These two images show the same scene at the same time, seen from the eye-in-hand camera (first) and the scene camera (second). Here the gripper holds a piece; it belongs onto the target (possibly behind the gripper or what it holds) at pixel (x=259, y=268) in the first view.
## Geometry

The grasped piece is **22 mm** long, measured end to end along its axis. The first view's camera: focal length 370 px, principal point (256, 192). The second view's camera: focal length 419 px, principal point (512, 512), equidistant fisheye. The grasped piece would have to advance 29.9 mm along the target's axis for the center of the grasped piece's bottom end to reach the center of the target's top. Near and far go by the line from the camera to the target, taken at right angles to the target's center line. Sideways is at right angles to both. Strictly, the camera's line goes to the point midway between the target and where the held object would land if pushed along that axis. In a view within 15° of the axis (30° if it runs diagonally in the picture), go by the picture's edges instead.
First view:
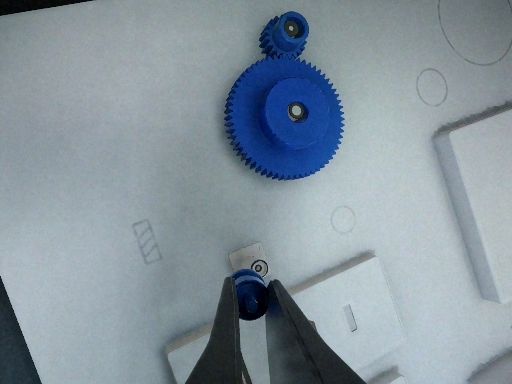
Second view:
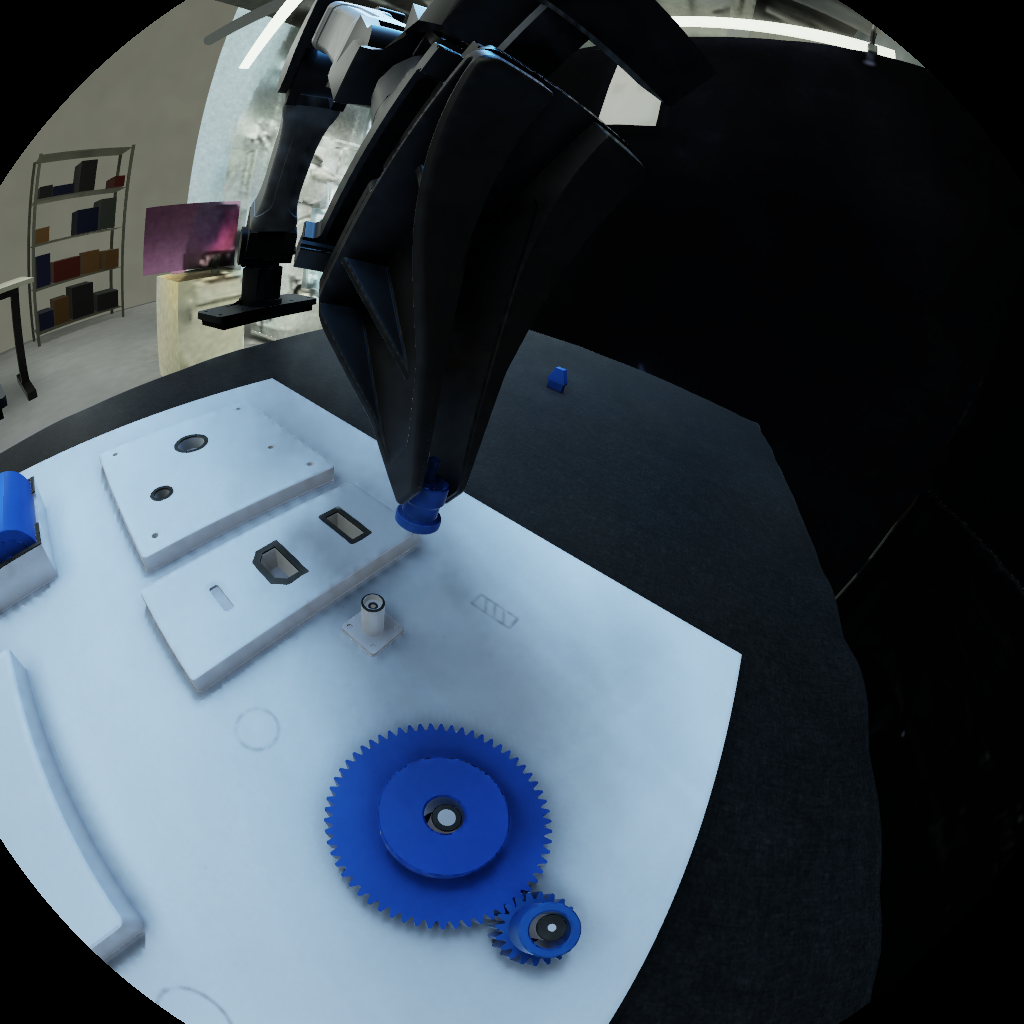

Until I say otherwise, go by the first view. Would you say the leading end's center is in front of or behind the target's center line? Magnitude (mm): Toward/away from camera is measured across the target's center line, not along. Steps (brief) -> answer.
The first view: leading end at (245, 288), target at (259, 268)
The second view: leading end at (416, 521), target at (373, 601)
Let g be the gap along the axis, d the offset away from the first view's camera, and s the offset downward in the first view
s ≈ 9.6 mm
In the first view it looks -1.8 mm out along the axis: 0.34 g + 0.94 d - 0.08 s = -1.8
In the second view it looks 25.5 mm out along the axis: 0.64 g + 0.08 d + 0.76 s = 25.5
Solving: g = 29.9 mm, d = -11.9 mm
Answer: in front, 11.9 mm
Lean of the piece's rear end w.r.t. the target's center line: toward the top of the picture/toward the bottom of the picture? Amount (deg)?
down, 8°
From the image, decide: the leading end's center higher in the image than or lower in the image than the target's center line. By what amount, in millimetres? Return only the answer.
lower, 9.6 mm
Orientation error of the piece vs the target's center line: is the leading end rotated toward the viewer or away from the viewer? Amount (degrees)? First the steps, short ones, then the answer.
Leading end at (245, 288)
20 mm back along its center line: (251, 305)
If it were straight, that would be at (262, 301)
The difference has a component of 7.0 px toward the viewer
At about 2.99 px/mm, that's 7.0 / 2.99 = 2.3 mm
Its rear end leans asin(2.3 / 20) = 7° that way, so its leading end points away from the viewer
Answer: away, 7°
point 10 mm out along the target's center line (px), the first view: (267, 272)
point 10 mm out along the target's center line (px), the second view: (373, 582)
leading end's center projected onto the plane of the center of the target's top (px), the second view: (408, 585)
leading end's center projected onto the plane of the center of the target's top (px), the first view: (227, 274)
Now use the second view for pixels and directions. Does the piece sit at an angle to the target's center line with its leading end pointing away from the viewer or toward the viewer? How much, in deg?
toward, 7°
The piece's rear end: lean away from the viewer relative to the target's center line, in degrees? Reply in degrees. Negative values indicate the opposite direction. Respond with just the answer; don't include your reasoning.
7
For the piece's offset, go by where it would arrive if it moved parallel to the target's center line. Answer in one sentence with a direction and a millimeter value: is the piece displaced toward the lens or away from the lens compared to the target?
It is displaced 9.1 mm away from the lens.
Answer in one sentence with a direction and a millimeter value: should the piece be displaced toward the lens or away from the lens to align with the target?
It should be displaced 9.1 mm toward the lens.
